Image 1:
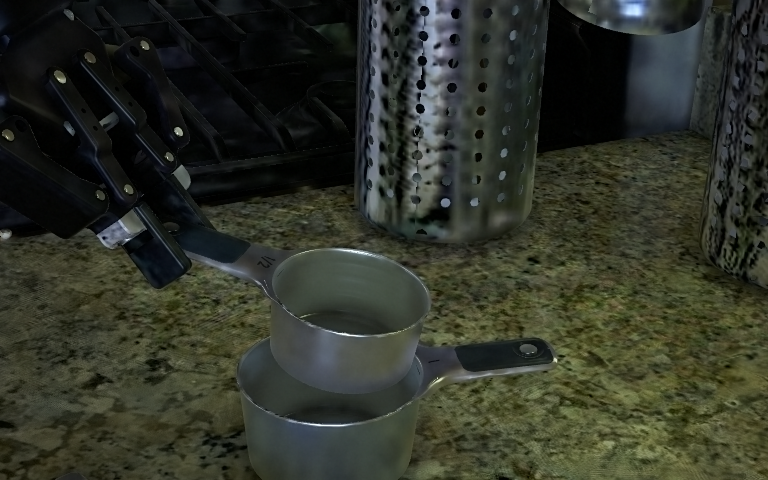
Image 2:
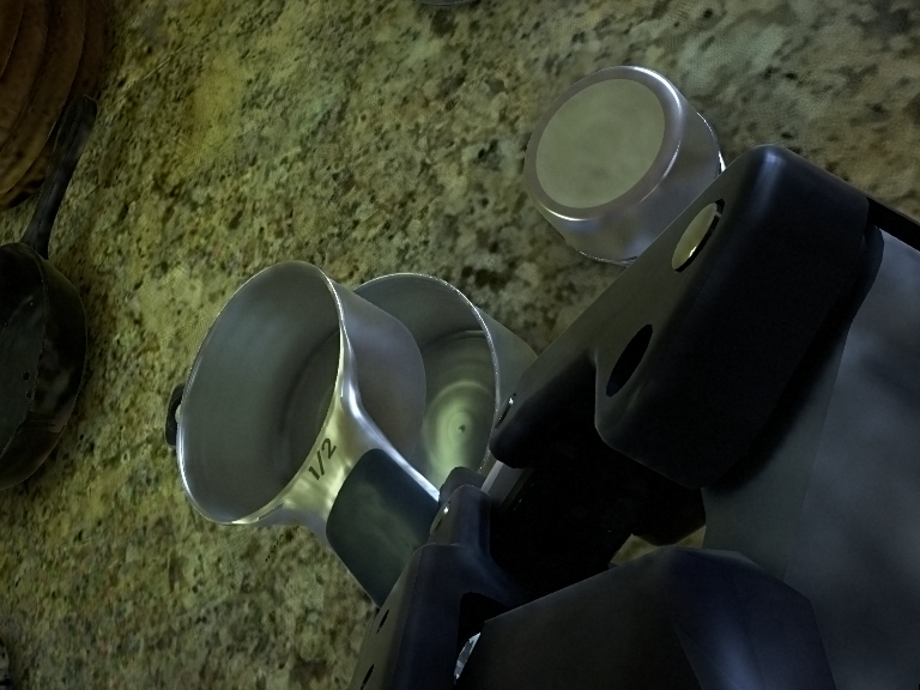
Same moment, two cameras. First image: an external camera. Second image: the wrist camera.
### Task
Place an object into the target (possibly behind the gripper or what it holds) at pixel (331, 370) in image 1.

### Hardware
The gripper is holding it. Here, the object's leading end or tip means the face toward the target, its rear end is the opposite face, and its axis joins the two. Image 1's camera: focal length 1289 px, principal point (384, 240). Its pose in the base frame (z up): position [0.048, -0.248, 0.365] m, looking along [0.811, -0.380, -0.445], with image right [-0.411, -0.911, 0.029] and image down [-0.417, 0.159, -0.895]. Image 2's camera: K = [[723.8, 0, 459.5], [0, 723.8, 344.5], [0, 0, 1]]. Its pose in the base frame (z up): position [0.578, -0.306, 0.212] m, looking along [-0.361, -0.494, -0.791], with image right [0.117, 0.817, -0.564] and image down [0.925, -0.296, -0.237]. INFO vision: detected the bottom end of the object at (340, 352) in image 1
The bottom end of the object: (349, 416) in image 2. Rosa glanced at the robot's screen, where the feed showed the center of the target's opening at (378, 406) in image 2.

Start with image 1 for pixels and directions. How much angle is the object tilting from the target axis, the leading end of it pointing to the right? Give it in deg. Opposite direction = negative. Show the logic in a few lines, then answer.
Leading end at (340, 352)
30 mm back along its center line: (349, 298)
If it were straight, that would be at (341, 295)
The difference has a component of 8.0 px to the right
At about 2.23 px/mm, that's 8.0 / 2.23 = 3.6 mm
Its rear end leans asin(3.6 / 30) = 7° that way, so its leading end points to the left
Answer: -7
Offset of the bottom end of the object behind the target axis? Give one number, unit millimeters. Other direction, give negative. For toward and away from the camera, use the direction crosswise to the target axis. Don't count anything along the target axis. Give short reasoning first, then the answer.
Image 1: leading end at (340, 352), target at (331, 370)
Image 2: leading end at (349, 416), target at (378, 406)
Let g be the gap along the axis, d the offset away from image 1's camera, and s the offset to the right in image 1
s ≈ 4.4 mm
In image 1 it looks 8.4 mm out along the axis: 0.85 g + 0.53 d = 8.4
In image 2 it looks 4.9 mm across the axis (down is positive): 1.0 d + 0.05 s = 4.9
Solving: g = 7.0 mm, d = 4.7 mm
Answer: 4.7
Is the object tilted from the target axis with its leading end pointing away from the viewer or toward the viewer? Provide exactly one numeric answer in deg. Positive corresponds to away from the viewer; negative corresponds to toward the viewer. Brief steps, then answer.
If it were straight, the object would be seen about 59° from end-on
It's seen about 55° from end-on
Its rear end leans 59 - 55 = 4° toward the viewer, so its leading end points away from the viewer
Answer: 4
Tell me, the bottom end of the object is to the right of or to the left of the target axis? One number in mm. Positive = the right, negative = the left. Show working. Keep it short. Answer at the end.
Leading end at (340, 352), target at (331, 370)
Gap along the axis ≈ 7.0 mm
Pushed straight in, it lands at (340, 365)
Its miss has a component of 9.6 px to the right
Scale that way ≈ 2.17 px/mm
Offset = 9.6 / 2.17 = 4.4 mm
Answer: 4.4
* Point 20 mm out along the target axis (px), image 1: (331, 333)
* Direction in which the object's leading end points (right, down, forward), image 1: [-0.15, 0.86, 0.49]
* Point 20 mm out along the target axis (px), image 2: (332, 395)
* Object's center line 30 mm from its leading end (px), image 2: (266, 390)
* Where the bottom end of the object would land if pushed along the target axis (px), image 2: (364, 419)
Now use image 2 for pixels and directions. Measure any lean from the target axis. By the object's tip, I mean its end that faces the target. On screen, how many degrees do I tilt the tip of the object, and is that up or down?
3°, up
